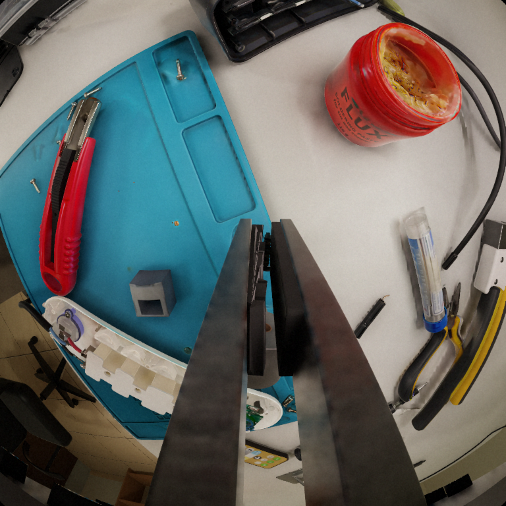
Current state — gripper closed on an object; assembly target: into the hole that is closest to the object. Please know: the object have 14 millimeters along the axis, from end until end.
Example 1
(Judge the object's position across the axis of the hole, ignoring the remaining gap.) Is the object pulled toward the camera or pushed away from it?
pushed

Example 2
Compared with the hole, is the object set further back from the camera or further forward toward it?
Further back

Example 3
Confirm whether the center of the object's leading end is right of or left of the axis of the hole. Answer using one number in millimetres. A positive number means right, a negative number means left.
-4.0

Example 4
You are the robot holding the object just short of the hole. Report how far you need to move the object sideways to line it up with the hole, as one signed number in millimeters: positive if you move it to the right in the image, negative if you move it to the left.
+4.0 mm

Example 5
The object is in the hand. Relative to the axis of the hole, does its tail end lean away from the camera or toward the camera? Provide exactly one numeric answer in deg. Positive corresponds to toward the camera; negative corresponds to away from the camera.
-13.5

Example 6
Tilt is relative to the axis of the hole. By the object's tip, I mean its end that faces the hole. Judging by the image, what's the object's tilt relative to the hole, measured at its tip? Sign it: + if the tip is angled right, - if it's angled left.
6.9°

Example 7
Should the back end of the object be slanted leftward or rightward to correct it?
It should be slanted rightward.
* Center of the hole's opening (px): (262, 326)
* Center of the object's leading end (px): (264, 271)
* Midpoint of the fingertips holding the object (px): (265, 246)
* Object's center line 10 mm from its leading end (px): (267, 242)
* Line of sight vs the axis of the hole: 58.0°
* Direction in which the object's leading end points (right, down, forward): [-0.11, 0.99, 0.03]
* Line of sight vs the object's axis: 84.4°
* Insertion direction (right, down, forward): [-0.20, 0.94, 0.27]
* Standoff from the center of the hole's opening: 20.6 mm
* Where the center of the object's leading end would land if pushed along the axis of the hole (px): (252, 320)
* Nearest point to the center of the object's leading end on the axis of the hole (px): (275, 276)
